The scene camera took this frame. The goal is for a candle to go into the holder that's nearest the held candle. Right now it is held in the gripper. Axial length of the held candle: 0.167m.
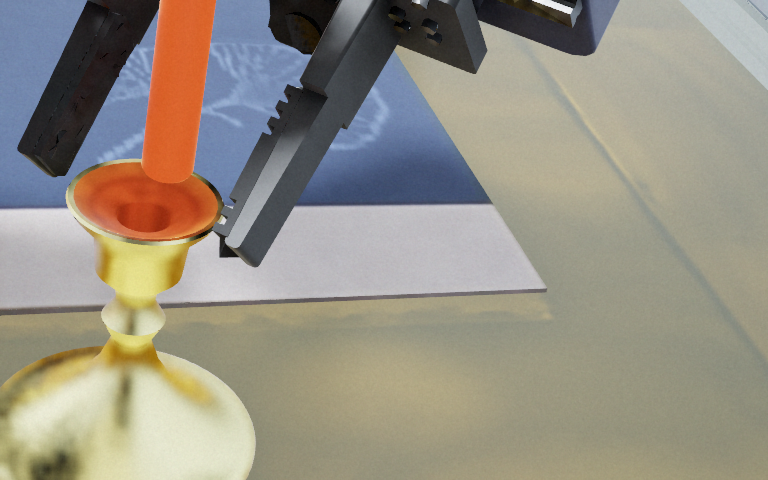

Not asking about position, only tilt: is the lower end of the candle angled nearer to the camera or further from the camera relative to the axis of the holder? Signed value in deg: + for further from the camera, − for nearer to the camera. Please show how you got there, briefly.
If it were straight, the candle would be seen about 59° from end-on
It's seen about 56° from end-on
Its rear end leans 59 - 56 = 3° nearer to the camera, so its lower end points further from the camera
So: 3
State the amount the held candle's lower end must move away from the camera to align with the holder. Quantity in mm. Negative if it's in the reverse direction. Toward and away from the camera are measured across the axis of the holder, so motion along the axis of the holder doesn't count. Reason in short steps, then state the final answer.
Lower end at (167, 169), holder at (146, 198)
Gap along the axis ≈ 6.2 mm
Pushed straight in, it lands at (164, 193)
Its miss has a component of 7.1 px further from the camera
Scale that way ≈ 2.35 px/mm
Offset = 7.1 / 2.35 = 3.0 mm
So: -3.0
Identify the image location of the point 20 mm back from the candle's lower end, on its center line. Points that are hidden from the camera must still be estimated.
(176, 93)
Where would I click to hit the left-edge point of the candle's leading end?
(140, 166)
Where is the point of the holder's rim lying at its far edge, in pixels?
(150, 163)
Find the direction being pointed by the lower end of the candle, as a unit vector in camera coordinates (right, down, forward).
[-0.18, 0.79, 0.58]
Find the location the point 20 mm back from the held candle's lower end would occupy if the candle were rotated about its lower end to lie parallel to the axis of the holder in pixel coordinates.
(176, 90)
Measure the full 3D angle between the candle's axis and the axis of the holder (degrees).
3
